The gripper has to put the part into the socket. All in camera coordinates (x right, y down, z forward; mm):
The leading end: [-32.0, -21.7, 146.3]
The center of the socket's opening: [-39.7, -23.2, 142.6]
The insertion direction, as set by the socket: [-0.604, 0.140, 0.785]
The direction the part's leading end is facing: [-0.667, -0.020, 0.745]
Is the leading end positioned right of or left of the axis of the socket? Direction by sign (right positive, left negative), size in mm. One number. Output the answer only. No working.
+8.5
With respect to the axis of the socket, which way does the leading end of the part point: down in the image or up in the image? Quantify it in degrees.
up, 9°
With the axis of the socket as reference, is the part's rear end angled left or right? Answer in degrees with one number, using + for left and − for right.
-5
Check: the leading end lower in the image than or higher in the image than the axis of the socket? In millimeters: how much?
lower, 0.9 mm
